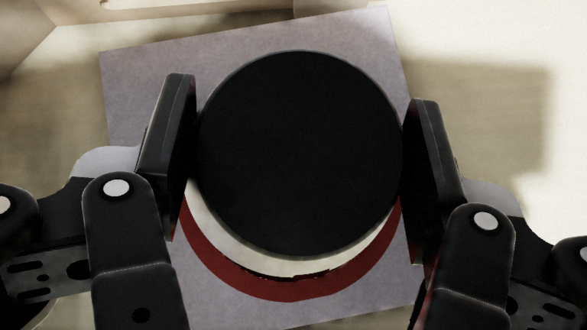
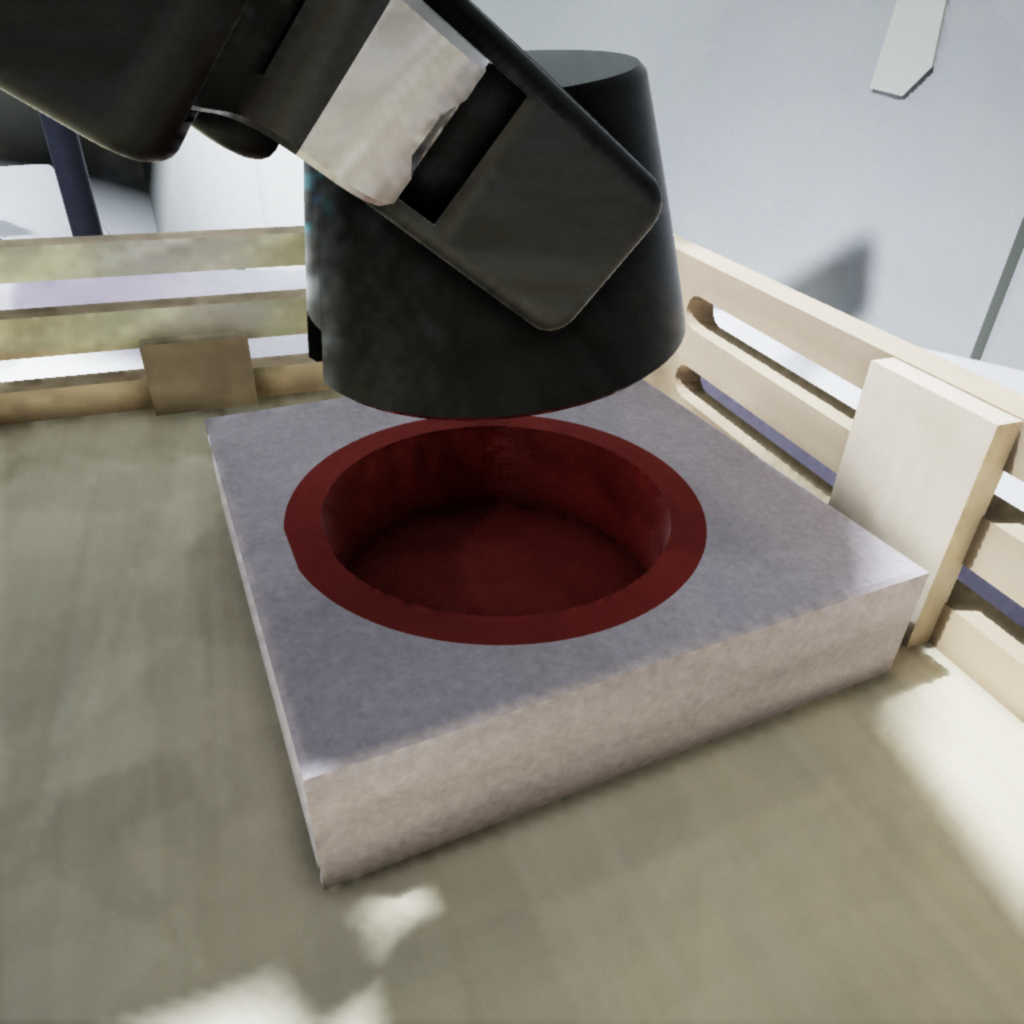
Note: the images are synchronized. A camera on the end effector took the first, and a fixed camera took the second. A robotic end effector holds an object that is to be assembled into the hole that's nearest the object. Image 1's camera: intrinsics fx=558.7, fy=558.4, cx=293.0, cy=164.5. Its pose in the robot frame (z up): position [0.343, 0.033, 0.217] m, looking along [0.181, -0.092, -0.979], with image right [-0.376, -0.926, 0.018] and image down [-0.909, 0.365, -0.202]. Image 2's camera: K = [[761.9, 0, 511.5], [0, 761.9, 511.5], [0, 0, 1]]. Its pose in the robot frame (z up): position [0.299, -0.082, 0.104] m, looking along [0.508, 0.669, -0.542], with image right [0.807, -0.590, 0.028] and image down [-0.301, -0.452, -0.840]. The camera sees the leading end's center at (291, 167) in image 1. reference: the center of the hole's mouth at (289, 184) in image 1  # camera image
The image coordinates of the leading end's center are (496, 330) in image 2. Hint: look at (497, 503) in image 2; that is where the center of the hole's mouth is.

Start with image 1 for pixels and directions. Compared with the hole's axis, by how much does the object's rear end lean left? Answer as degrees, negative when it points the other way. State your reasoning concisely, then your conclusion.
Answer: Leading end at (291, 167)
30 mm back along its center line: (298, 155)
If it were straight, that would be at (293, 141)
The difference has a component of 5.4 px right
At about 4.29 px/mm, that's 5.4 / 4.29 = 1.3 mm
Its rear end leans asin(1.3 / 30) = 2° that way, so its leading end points left
Final answer: -2
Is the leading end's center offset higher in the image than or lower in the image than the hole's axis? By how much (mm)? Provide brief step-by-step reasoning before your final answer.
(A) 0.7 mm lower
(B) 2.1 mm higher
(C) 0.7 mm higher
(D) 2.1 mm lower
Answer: Leading end at (291, 167), hole at (289, 184)
Gap along the axis ≈ 34.4 mm
Pushed straight in, it lands at (290, 186)
Its miss has a component of 2.1 px down in the image
Scale that way ≈ 2.85 px/mm
Offset = 2.1 / 2.85 = 0.7 mm
Final answer: A
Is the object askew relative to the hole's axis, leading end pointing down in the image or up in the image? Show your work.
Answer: Leading end at (291, 167)
30 mm back along its center line: (298, 155)
If it were straight, that would be at (293, 141)
The difference has a component of 13.8 px down in the image
At about 4.18 px/mm, that's 13.8 / 4.18 = 3.3 mm
Its rear end leans asin(3.3 / 30) = 6° that way, so its leading end points up in the image
Final answer: Up
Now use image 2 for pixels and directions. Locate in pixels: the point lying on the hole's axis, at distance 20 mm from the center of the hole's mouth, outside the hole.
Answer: (498, 408)
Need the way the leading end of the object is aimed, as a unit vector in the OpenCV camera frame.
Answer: [0.07, 0.80, 0.60]
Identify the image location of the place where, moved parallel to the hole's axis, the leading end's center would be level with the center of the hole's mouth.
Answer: (493, 503)
